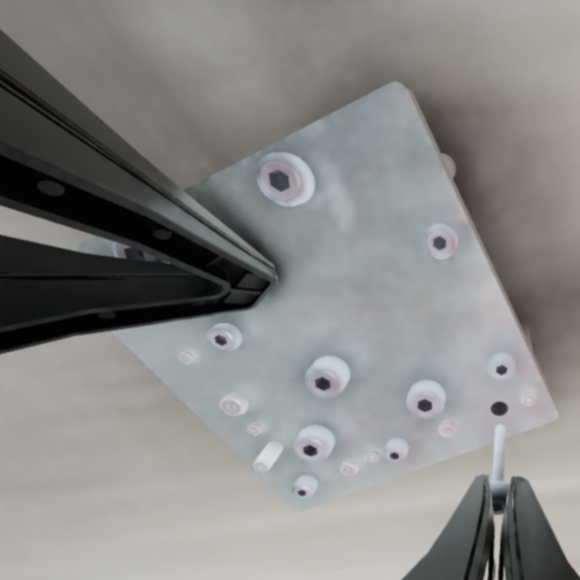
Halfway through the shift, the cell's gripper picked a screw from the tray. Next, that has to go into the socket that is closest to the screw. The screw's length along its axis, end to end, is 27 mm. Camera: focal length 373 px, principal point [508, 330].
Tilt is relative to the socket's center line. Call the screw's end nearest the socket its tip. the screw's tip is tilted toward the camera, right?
yes
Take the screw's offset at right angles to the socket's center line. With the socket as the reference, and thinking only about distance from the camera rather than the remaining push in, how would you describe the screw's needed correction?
Further from the camera
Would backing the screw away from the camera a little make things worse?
No
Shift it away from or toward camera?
Away
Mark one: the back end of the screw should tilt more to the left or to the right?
right
